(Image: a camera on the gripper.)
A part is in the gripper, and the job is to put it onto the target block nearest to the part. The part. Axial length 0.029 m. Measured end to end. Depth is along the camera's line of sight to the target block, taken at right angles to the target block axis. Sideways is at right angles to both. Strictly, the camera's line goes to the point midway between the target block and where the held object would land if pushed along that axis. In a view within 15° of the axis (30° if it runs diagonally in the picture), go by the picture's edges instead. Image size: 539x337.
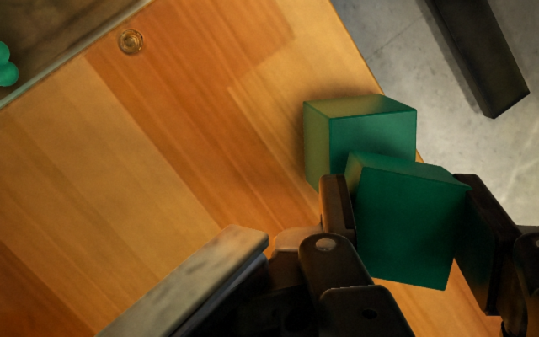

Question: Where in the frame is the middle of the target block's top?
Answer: (374, 159)
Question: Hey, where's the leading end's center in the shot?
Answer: (385, 202)
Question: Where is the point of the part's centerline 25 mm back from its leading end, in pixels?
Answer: (401, 226)
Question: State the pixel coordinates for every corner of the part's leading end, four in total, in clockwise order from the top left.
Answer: (349, 148), (442, 166), (420, 255), (329, 238)
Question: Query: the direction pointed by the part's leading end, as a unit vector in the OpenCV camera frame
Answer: [0.02, -0.19, 0.98]
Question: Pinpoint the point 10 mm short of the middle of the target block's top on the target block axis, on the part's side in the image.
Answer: (387, 169)
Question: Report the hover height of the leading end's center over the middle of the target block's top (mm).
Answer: 8 mm
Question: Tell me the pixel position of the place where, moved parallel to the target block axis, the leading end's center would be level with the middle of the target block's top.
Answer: (375, 194)
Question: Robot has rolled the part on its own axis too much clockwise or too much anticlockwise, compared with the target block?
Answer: clockwise
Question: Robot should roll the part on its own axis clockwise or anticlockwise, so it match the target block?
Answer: anticlockwise
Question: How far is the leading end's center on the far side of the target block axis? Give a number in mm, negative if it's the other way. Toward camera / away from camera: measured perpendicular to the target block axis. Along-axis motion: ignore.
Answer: 8
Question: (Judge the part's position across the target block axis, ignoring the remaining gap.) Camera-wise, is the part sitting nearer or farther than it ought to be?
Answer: farther
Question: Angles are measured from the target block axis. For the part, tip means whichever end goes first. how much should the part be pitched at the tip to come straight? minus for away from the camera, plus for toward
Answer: +16°
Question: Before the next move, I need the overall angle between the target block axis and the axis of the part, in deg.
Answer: 16°
